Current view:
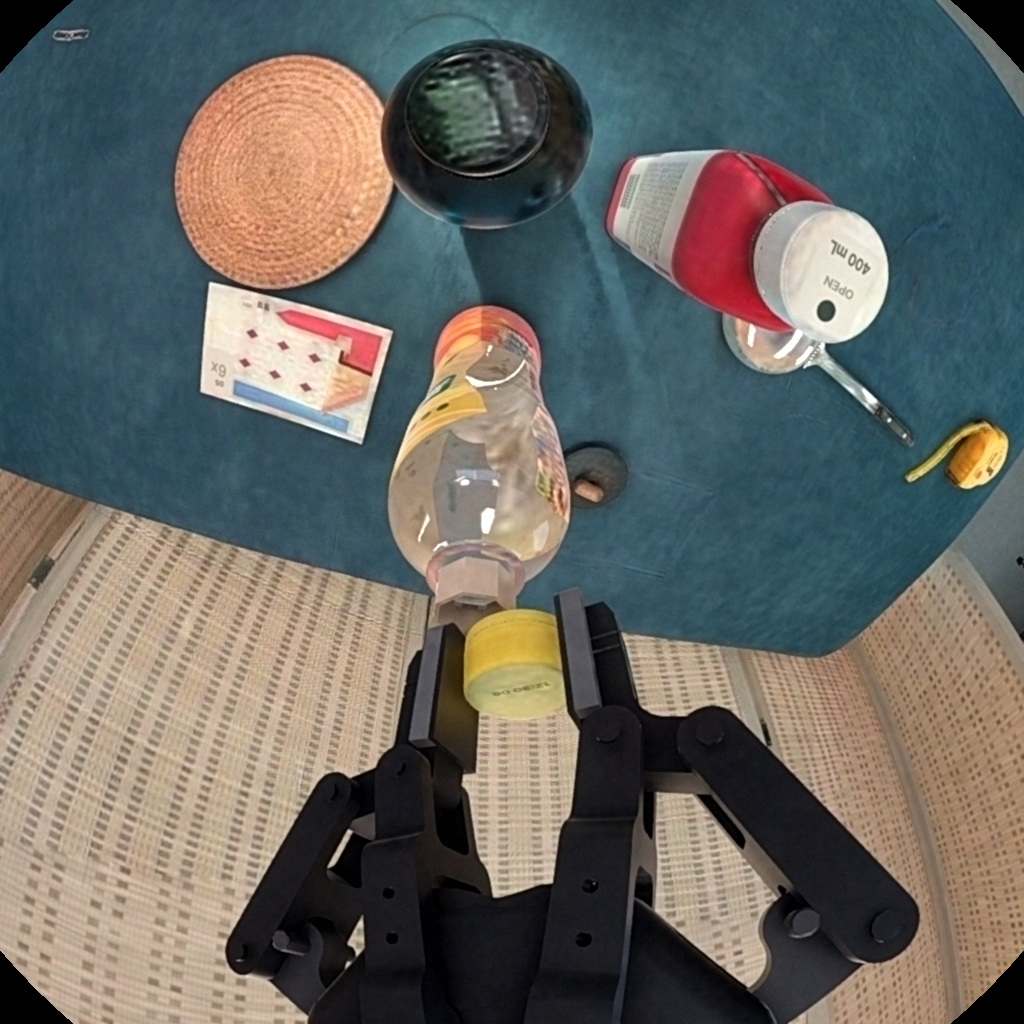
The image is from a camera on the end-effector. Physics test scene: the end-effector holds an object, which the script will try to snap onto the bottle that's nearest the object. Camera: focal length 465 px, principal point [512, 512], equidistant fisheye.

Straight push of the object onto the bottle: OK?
No. Swing the object's rear end 3° away from the viewer, pivoting on its leading end. Shift the object 13.2 mm to the left. Then guide it straight on.

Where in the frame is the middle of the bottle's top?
[473, 618]

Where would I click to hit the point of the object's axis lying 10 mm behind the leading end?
[520, 673]

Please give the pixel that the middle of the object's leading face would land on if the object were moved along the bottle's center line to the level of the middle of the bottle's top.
[518, 618]
